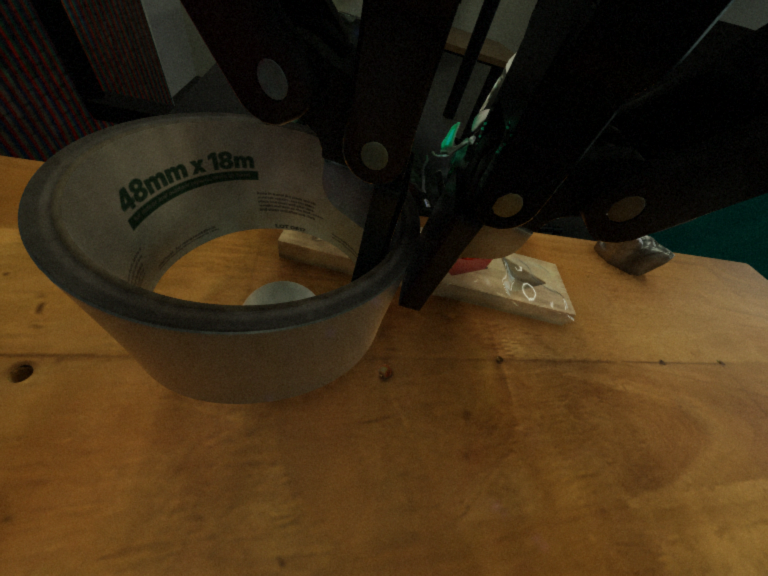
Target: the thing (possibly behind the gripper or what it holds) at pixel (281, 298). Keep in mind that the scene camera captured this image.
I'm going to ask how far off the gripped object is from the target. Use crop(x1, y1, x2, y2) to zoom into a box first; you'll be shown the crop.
crop(110, 100, 550, 540)
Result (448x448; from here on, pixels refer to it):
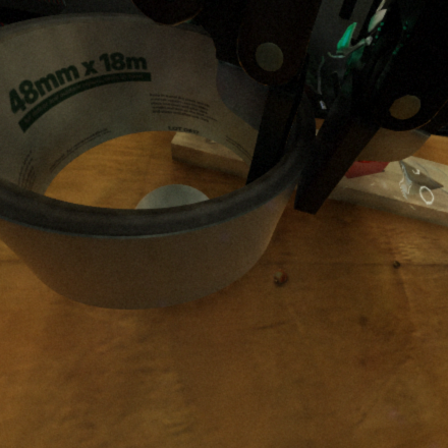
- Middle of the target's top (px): (175, 201)
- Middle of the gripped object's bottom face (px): (164, 194)
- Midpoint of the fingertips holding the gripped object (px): (285, 180)
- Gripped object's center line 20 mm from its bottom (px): (160, 159)
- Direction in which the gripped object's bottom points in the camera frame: [-0.24, 0.61, 0.75]
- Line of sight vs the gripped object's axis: 37.4°
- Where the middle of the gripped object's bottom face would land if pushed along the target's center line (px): (165, 207)
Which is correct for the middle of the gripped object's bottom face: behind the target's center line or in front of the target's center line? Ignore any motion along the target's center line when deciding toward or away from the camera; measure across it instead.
In front
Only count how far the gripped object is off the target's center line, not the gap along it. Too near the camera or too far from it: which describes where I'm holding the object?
Too near the camera.
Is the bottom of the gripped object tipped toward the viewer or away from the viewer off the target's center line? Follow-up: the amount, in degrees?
0.2° away
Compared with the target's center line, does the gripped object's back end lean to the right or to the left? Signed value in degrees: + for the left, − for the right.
-0.1
